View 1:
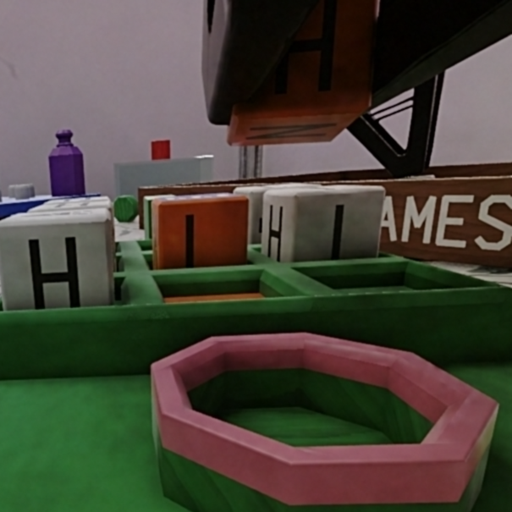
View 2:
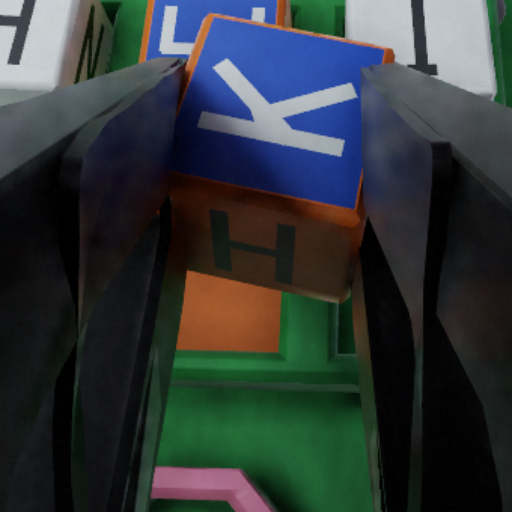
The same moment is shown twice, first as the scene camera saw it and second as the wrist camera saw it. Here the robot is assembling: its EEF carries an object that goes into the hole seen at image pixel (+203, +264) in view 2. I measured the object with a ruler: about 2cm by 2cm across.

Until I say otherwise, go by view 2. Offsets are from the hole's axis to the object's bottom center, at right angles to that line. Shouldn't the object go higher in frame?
No
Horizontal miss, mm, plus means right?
11.6 mm
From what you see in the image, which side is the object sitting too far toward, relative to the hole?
The right
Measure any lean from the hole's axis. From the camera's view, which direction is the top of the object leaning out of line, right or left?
Right
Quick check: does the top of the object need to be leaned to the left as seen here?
Yes.
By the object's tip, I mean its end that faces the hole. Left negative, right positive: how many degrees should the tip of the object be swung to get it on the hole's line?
4°
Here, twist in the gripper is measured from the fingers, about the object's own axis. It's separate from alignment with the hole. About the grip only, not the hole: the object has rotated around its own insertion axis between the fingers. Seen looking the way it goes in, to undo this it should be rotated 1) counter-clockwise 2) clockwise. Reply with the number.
1
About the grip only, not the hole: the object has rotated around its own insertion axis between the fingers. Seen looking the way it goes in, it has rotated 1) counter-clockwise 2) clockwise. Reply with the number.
2
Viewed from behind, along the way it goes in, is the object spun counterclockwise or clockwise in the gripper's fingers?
clockwise
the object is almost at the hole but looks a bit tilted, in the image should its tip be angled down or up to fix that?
its tip should be angled up.
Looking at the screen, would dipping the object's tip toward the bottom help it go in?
No
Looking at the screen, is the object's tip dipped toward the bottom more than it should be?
Yes
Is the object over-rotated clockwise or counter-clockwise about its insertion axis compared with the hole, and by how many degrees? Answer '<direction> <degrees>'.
clockwise 10
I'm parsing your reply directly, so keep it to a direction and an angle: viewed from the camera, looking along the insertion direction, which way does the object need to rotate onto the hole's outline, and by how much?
counterclockwise 10°
